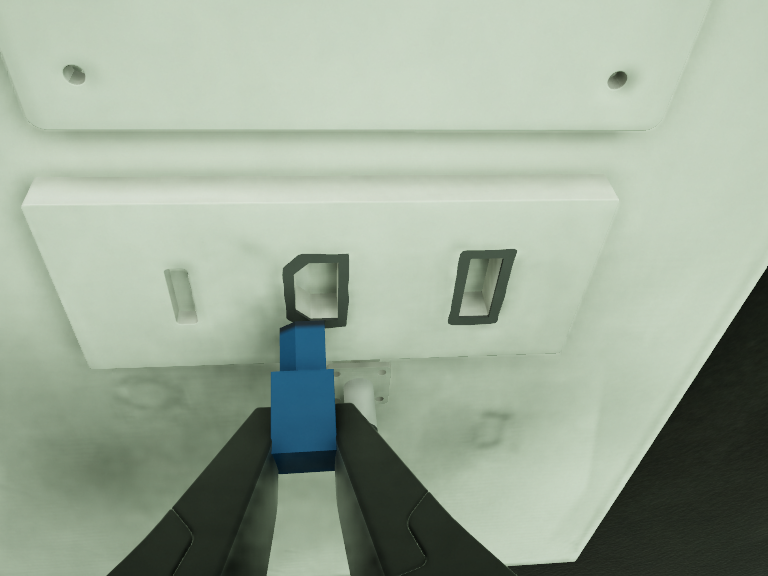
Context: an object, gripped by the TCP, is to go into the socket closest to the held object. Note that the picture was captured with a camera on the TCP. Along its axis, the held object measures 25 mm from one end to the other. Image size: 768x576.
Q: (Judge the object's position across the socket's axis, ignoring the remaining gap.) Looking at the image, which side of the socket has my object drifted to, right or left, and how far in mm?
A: Left, 3.0 mm
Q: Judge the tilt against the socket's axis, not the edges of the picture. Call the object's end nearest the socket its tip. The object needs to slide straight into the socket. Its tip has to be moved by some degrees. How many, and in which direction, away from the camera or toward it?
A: 19.3 degrees, away from the camera.
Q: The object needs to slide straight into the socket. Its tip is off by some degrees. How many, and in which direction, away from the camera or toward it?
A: 19.3 degrees, toward the camera.
